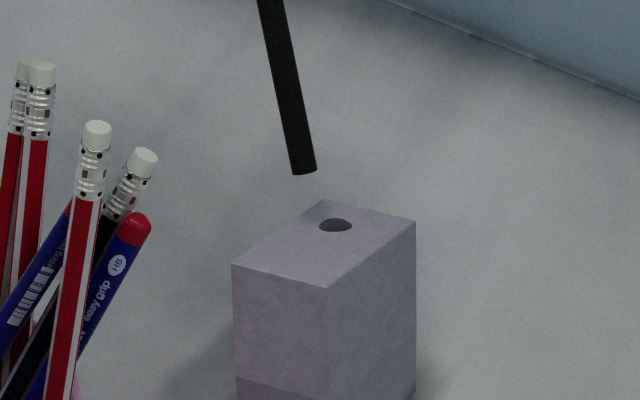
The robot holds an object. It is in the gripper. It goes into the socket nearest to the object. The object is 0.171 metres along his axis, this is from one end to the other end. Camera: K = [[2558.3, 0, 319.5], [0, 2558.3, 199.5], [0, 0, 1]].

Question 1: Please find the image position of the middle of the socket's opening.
[335, 225]
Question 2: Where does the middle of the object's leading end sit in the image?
[304, 170]
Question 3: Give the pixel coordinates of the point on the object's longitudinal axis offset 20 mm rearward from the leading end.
[290, 103]
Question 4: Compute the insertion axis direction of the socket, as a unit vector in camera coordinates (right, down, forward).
[0.02, 0.91, 0.42]
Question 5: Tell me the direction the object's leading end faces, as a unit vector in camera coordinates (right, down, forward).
[0.19, 0.92, 0.34]
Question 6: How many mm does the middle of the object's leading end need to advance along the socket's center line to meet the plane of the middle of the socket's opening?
17.4 mm
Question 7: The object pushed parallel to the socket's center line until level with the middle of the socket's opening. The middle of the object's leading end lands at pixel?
[306, 226]
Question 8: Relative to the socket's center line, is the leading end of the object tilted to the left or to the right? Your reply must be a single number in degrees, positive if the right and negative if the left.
9.7
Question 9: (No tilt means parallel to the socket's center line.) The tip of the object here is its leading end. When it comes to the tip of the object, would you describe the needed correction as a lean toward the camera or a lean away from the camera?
Away
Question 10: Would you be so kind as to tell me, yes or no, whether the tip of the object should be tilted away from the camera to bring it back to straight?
Yes
